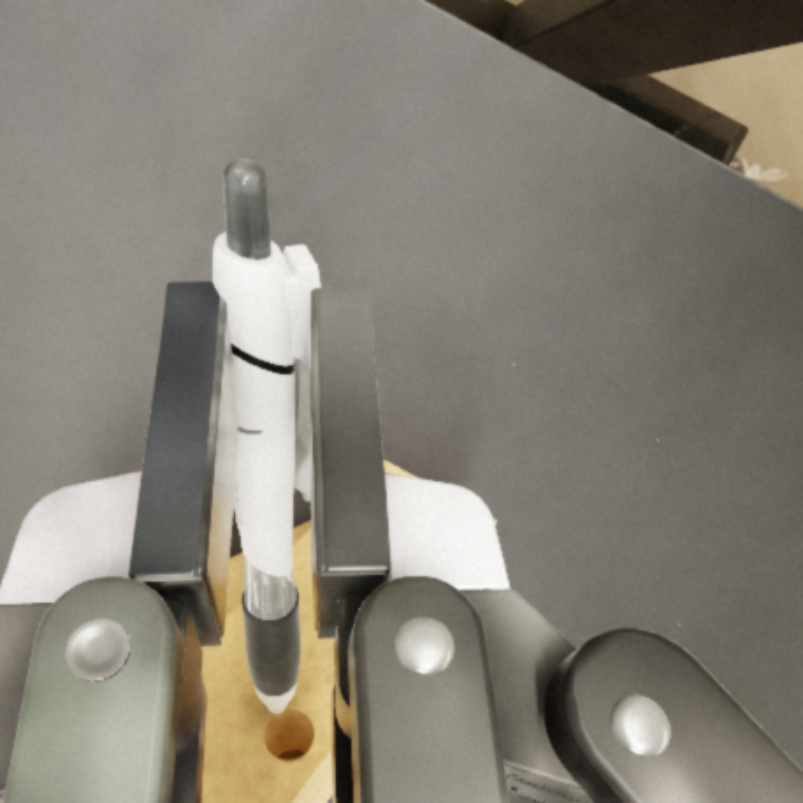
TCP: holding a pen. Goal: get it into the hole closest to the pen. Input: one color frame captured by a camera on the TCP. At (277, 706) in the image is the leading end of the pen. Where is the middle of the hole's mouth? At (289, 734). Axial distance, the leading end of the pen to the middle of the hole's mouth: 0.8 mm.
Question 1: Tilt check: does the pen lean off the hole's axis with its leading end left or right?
left
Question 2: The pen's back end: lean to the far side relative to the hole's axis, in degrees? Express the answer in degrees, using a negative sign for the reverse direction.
-1
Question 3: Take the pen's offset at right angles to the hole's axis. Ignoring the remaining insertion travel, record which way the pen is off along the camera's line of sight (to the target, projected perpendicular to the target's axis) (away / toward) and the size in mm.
Away, 7.0 mm
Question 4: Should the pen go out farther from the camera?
No
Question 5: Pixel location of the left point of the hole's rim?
(264, 738)
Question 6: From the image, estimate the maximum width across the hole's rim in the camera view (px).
52 px
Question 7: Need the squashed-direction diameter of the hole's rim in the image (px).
49 px
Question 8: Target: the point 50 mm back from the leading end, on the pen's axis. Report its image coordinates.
(270, 605)
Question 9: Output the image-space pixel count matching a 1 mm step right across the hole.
4.2
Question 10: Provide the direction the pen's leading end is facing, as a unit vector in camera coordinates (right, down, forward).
[-0.05, 0.67, 0.74]
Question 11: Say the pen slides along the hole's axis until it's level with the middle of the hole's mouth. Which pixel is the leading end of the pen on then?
(277, 707)
